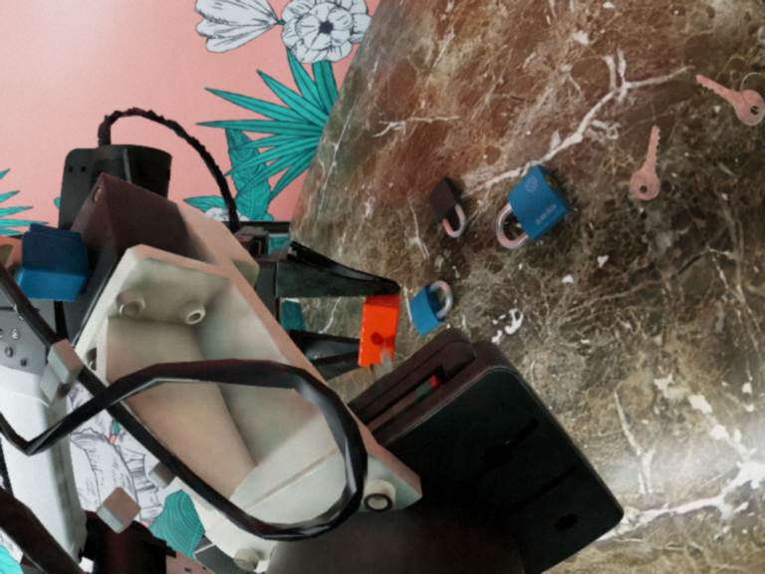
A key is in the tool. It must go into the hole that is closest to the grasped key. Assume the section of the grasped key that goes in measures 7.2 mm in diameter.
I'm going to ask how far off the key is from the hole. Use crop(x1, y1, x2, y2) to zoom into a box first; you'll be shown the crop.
crop(330, 300, 430, 400)
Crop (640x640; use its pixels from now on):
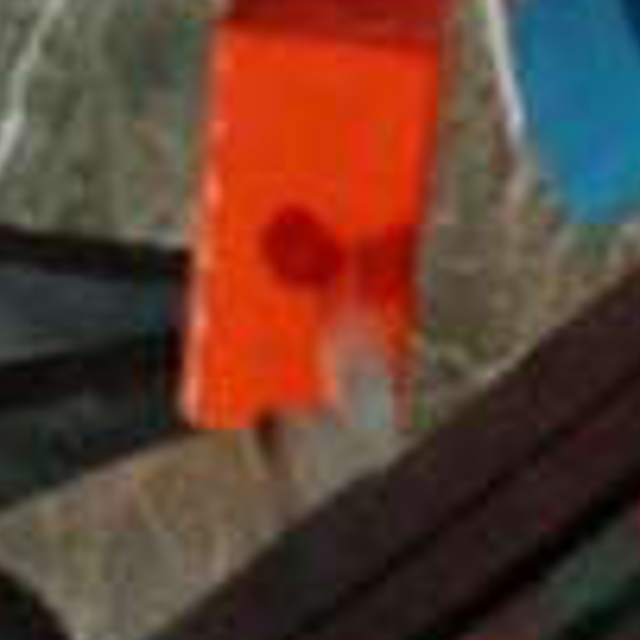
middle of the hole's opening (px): (306, 246)
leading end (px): (347, 301)
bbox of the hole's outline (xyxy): [259, 203, 353, 289]
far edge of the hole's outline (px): (300, 289)
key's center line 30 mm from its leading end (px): (365, 462)
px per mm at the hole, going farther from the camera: 10.4
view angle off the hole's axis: 24 degrees
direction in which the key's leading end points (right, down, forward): [-0.04, -0.25, 0.97]
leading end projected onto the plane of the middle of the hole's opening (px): (348, 290)
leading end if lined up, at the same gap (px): (304, 257)
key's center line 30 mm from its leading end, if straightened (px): (328, 467)
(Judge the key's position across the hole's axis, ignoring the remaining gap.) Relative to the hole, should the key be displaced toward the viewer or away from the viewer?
Toward the viewer
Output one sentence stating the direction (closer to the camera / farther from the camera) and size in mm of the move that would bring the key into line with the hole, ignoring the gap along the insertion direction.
Move it 3.6 mm closer to the camera.
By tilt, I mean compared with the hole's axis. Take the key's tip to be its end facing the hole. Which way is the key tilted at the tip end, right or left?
Left
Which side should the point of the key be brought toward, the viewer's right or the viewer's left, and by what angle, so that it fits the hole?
The viewer's right, 5°
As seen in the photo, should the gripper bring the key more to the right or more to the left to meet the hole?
It should bring it more to the left.
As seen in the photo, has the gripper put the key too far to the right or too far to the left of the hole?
It has put it too far to the right.
